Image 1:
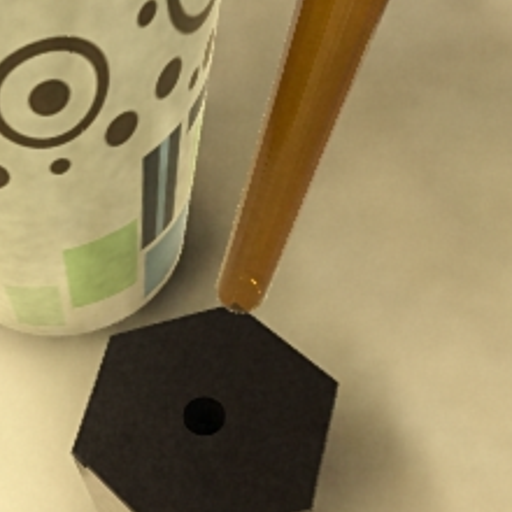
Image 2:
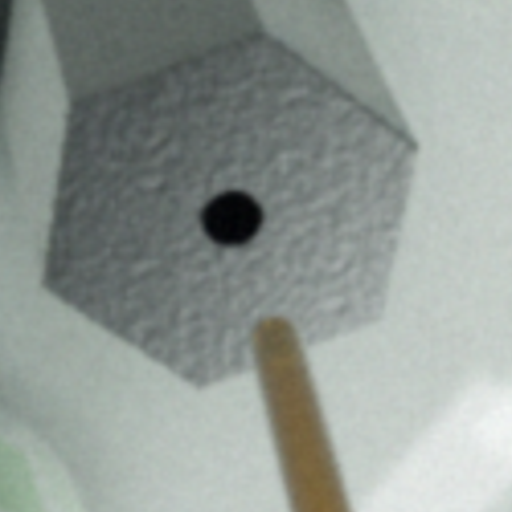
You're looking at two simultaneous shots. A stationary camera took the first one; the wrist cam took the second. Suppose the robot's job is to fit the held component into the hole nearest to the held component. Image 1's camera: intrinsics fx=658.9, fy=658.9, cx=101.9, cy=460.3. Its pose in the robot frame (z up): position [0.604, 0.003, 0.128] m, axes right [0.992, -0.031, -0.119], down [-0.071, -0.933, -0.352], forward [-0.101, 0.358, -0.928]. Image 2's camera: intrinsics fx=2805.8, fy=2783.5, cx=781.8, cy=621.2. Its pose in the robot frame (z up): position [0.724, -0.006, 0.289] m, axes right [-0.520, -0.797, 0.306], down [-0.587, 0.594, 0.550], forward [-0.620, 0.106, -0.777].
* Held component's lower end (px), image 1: [239, 295]
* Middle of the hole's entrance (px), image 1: [204, 416]
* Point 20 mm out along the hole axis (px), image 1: [208, 339]
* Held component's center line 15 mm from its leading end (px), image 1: [280, 176]
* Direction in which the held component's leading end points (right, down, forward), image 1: [0.00, 0.34, 0.94]
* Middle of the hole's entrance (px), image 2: [232, 218]
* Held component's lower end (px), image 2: [274, 338]
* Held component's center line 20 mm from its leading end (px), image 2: [300, 431]
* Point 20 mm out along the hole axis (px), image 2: [266, 315]
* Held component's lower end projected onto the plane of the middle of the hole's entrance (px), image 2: [223, 194]
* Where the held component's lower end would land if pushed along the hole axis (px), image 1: [223, 421]

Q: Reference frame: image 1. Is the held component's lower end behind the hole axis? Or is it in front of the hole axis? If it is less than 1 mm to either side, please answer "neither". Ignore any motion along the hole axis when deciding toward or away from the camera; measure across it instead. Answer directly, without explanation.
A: neither

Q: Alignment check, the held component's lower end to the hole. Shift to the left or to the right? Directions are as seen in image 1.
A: Left

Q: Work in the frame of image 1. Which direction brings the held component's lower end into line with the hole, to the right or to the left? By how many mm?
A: 2.7 mm left

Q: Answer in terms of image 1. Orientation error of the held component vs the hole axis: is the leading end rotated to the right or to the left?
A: Left

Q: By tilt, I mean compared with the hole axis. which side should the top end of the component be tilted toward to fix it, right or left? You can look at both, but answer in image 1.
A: left

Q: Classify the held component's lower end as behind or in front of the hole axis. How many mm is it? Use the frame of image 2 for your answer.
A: 2.7 mm in front

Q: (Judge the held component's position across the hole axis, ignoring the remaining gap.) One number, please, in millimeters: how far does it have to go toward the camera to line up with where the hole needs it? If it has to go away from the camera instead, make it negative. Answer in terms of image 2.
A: -2.7 mm
